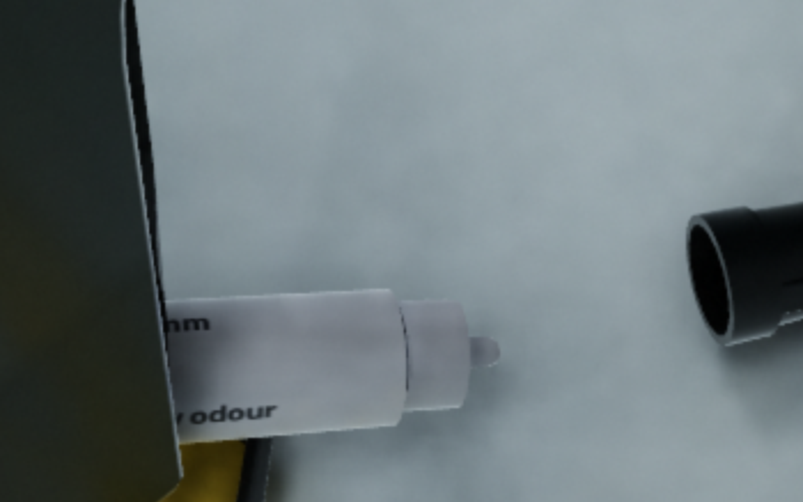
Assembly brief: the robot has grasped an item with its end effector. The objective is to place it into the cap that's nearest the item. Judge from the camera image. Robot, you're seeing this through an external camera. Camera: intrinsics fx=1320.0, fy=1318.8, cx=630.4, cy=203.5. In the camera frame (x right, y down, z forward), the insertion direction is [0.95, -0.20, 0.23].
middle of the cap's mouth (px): [708, 280]
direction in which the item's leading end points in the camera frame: [0.92, -0.02, 0.40]
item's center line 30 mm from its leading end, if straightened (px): [242, 411]
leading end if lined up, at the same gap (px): [495, 329]
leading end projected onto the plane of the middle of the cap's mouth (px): [712, 301]

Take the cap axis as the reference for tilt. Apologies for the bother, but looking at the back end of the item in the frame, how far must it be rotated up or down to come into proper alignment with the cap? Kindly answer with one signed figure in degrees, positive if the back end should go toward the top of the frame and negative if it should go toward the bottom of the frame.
-9°

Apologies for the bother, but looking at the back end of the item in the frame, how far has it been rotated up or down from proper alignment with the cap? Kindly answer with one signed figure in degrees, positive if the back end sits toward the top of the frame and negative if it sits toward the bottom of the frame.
+9°

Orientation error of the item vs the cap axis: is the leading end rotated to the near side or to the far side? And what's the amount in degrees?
far side, 11°

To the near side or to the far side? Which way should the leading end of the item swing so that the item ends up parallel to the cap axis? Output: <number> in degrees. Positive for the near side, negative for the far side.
+11
